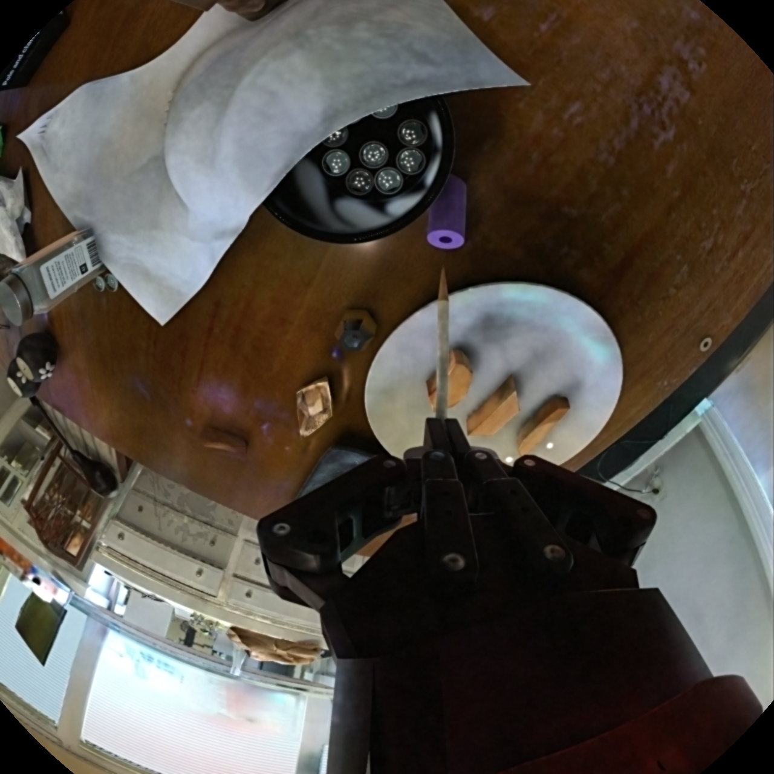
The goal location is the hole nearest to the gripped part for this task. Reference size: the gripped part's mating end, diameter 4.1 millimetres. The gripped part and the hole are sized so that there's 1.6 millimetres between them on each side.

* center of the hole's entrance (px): (445, 239)
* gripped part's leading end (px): (443, 264)
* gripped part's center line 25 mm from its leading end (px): (443, 309)
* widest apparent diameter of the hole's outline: 13 px
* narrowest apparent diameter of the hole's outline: 7 px
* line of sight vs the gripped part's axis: 67°
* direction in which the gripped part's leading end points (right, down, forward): [0.04, -1.00, 0.05]
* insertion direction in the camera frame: [0.12, -0.99, 0.09]
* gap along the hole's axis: 16.4 mm
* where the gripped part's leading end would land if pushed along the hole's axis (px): (445, 238)
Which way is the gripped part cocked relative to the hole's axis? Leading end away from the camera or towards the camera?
towards
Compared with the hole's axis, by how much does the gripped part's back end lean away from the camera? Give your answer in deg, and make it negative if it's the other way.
3
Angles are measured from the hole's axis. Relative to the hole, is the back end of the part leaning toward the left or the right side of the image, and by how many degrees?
Toward the right side, 5 degrees
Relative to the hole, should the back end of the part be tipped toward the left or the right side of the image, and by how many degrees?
Toward the left side, 5 degrees
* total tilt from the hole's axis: 6°
